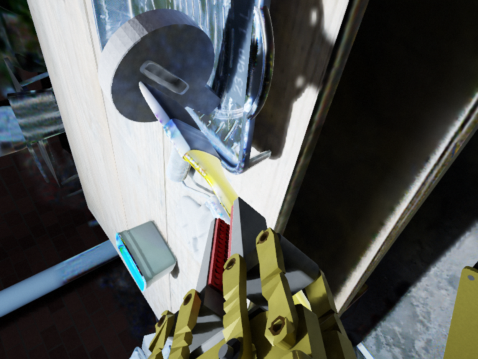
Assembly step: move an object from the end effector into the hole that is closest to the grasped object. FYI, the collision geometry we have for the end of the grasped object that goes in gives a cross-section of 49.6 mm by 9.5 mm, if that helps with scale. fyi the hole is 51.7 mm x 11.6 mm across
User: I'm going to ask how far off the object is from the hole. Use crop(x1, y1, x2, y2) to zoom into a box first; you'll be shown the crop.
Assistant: crop(30, 10, 250, 230)
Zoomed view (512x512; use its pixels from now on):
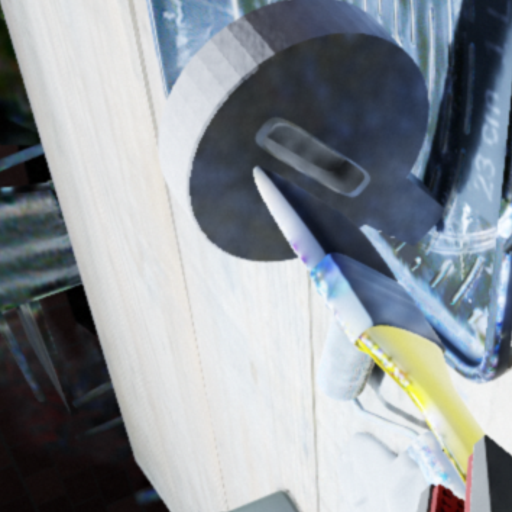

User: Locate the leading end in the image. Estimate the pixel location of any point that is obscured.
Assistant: (302, 195)

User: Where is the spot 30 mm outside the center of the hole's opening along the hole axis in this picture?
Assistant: (363, 217)

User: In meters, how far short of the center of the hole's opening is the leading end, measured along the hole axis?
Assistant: 0.0148 m

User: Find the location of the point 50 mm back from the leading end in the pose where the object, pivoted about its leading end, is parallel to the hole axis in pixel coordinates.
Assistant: (384, 300)

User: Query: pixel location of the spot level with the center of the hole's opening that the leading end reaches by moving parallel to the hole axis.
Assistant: (280, 167)

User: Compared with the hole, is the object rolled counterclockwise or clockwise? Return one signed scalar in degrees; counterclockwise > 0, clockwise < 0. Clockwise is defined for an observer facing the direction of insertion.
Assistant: -2

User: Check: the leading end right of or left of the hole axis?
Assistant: left

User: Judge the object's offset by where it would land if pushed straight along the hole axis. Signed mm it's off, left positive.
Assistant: 11.4 mm

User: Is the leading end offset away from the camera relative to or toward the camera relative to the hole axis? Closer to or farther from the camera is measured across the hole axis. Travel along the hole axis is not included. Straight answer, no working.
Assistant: toward

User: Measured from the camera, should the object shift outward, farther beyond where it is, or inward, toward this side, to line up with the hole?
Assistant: Outward

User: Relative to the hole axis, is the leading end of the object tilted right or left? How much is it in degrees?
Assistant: right, 4 degrees

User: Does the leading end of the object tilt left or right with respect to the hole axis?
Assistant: right
